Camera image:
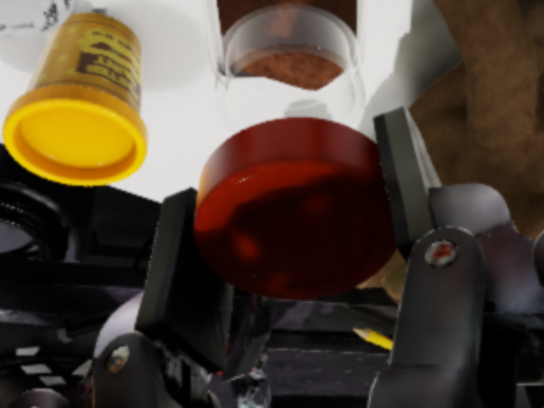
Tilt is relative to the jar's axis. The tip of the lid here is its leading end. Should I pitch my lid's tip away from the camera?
No.
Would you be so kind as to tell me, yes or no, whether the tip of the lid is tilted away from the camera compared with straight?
Yes
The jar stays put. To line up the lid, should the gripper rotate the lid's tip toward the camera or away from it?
Rotate the tip 10° toward the camera.
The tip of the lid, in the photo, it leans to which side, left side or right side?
right
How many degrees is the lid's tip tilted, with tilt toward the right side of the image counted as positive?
2°
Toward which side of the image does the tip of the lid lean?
Right
